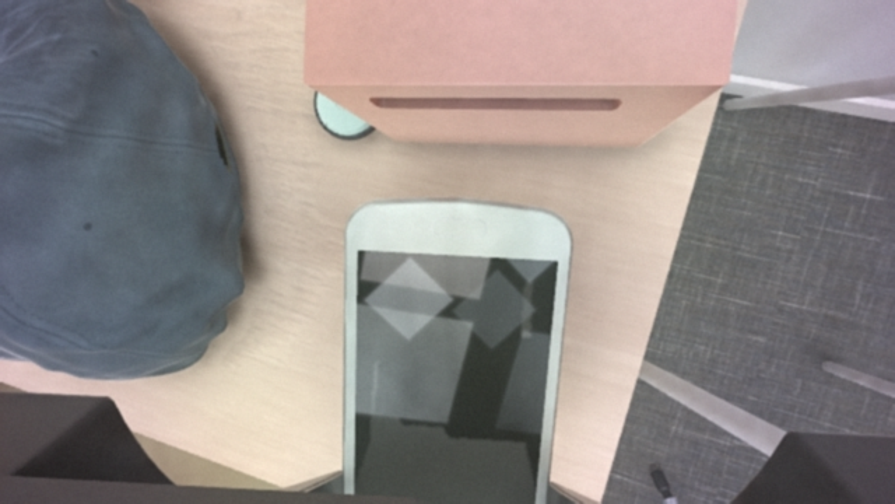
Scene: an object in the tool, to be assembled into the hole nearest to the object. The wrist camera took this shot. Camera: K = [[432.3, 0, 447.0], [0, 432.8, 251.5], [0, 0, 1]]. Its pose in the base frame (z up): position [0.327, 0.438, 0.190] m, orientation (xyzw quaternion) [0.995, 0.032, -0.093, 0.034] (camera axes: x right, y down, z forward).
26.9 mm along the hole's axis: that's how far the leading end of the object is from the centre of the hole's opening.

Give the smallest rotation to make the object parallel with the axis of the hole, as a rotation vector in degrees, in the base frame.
[-6, 0, 1]
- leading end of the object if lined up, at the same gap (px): [483, 198]
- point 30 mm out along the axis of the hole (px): [483, 209]
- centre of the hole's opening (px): [489, 104]
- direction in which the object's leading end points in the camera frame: [0.05, -0.98, -0.17]
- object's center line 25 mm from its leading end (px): [456, 280]
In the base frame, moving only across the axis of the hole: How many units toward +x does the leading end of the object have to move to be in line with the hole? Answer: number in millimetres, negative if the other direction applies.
6.7
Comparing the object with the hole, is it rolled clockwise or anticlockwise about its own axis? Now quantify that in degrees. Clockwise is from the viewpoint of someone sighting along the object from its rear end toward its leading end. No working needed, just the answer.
9° clockwise
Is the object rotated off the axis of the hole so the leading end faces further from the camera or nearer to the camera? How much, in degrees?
6° nearer
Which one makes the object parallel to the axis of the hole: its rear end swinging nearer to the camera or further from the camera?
nearer
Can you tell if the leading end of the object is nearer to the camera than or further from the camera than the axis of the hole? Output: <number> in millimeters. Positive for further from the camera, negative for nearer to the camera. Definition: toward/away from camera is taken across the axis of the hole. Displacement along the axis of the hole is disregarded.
0.3
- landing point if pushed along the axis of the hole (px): [466, 103]
